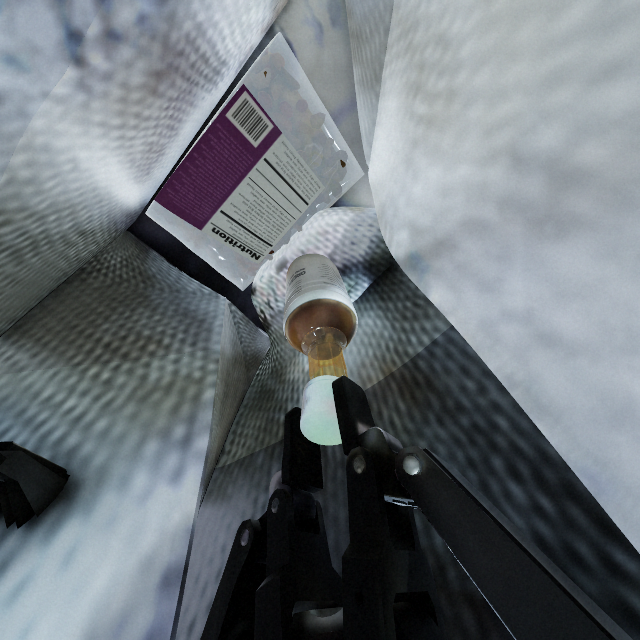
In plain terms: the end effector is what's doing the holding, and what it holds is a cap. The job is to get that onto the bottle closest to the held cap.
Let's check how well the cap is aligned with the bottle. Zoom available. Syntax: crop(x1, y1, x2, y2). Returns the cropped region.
crop(260, 320, 390, 450)
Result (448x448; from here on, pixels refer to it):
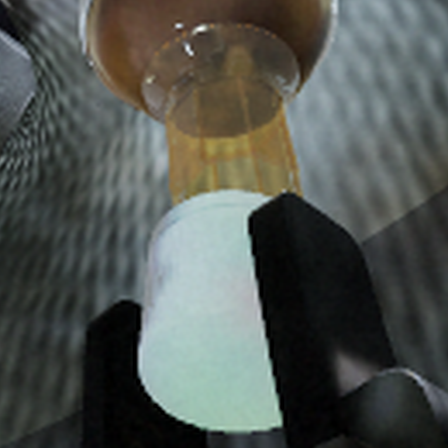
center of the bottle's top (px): [238, 199]
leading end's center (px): [232, 252]
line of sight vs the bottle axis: 51.0°
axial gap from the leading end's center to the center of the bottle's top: 8 mm
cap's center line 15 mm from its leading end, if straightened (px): [242, 331]
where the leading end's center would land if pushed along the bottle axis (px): [227, 214]
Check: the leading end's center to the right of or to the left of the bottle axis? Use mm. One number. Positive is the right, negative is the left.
-2
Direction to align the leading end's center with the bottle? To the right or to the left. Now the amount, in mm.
2 mm right
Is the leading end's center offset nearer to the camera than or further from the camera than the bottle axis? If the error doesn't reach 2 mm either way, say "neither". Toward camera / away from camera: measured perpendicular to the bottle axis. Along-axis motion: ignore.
further
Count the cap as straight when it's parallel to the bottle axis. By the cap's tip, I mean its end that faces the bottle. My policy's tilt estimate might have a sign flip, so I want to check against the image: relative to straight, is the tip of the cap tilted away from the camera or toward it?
The tip is tilted away from the camera.
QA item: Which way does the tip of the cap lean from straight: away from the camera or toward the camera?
The tip leans 5.8° away from the camera.
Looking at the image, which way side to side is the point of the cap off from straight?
Right
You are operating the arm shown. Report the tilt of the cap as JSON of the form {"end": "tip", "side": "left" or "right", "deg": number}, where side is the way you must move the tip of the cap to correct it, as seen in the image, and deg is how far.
{"end": "tip", "side": "left", "deg": 4.4}
